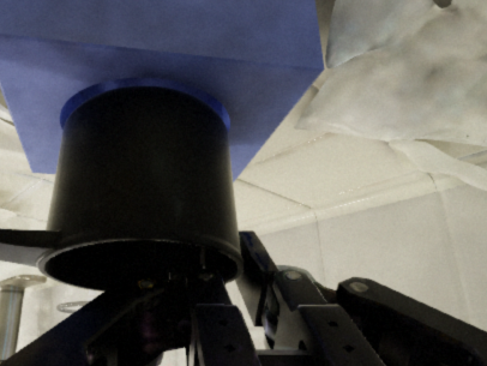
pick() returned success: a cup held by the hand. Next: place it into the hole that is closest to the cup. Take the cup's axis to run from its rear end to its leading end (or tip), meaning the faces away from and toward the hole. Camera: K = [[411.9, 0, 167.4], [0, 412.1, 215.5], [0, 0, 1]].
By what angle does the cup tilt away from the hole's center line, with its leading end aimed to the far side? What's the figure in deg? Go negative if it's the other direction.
+5.5
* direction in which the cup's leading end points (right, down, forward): [-0.02, -0.92, 0.40]
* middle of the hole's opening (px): (146,130)
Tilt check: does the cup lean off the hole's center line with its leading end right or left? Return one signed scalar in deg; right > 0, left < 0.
-0.6
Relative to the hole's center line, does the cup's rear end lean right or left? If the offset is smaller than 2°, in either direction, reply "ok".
ok
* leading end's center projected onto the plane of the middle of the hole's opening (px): (146,129)
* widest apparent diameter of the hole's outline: 170 px
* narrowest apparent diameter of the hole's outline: 87 px
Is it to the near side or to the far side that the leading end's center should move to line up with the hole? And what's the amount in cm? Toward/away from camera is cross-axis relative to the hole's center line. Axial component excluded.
0.08 cm to the far side
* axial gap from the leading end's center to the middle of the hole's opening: 0.32 cm
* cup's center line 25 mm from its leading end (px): (145,186)
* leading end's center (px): (146,135)
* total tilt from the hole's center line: 5.6°
